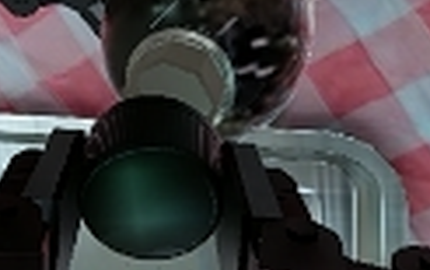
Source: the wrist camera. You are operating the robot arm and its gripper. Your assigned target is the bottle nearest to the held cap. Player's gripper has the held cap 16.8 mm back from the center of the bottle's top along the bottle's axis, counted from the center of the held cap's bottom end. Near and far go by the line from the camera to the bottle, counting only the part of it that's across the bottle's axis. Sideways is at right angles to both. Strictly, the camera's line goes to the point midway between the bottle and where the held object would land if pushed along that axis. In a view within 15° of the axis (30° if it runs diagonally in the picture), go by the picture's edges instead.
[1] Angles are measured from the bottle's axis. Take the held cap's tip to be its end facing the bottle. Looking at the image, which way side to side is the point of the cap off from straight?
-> Left

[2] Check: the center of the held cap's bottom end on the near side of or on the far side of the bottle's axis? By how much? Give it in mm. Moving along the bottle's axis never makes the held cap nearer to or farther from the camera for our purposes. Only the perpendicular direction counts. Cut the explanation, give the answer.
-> far side, 3 mm

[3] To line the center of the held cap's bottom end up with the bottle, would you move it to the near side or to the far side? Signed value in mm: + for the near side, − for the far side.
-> 3
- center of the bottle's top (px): (167, 106)
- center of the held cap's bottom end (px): (153, 152)
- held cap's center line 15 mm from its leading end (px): (150, 198)
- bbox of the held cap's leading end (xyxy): [85, 94, 221, 207]
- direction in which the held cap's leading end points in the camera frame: [0.06, -0.37, 0.93]
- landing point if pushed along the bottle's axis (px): (168, 120)
